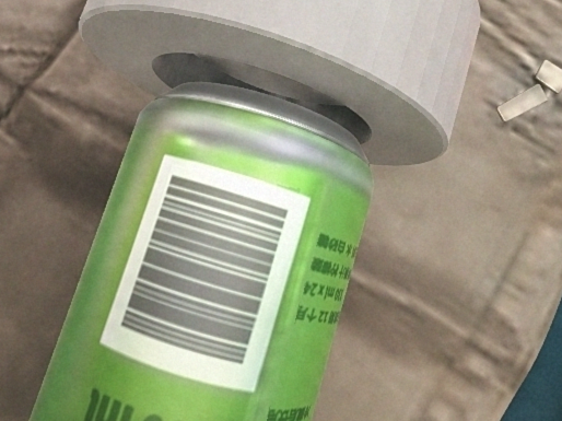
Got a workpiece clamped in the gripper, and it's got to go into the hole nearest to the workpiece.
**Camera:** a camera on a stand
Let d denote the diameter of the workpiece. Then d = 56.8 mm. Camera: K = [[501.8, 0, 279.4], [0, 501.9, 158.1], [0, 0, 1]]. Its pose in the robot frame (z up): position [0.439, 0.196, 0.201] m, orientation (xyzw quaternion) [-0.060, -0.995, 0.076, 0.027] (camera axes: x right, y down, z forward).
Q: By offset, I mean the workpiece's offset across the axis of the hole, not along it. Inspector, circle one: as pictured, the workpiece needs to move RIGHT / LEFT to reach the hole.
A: Left
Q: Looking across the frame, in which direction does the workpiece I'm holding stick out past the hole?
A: To the right.
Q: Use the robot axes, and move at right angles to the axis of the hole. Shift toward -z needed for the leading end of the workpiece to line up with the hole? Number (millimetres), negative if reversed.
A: 8.0
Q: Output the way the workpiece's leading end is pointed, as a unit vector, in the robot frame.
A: [-0.41, -0.91, 0.00]
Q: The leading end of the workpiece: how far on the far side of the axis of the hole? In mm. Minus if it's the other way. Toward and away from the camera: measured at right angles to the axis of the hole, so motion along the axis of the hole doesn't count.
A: -8.2
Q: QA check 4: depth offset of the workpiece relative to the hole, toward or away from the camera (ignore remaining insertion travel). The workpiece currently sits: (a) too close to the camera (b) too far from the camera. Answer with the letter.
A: a
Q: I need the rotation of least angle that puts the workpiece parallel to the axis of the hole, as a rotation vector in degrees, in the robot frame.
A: [0, 0, -1]
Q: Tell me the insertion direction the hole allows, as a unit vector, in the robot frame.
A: [-0.42, -0.91, 0.00]
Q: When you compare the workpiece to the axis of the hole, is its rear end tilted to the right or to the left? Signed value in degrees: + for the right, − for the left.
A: 1
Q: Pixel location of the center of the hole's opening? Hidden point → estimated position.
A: [261, 106]
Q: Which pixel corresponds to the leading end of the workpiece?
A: [267, 121]
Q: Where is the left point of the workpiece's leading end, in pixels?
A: [171, 90]
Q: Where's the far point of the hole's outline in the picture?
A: [255, 128]
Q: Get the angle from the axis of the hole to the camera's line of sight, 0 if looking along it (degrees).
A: 76 degrees
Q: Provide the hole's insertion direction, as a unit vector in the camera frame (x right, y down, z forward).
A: [0.30, -0.94, 0.16]
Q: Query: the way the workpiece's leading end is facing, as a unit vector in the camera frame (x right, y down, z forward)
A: [0.29, -0.94, 0.16]
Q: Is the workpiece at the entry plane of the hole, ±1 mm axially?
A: No
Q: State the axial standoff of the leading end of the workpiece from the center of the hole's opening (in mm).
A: 5.2 mm
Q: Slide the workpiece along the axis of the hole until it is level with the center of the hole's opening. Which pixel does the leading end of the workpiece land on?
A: [273, 101]
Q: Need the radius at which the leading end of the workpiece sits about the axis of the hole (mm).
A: 8.6 mm
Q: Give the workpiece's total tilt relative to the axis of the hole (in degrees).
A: 1 degree
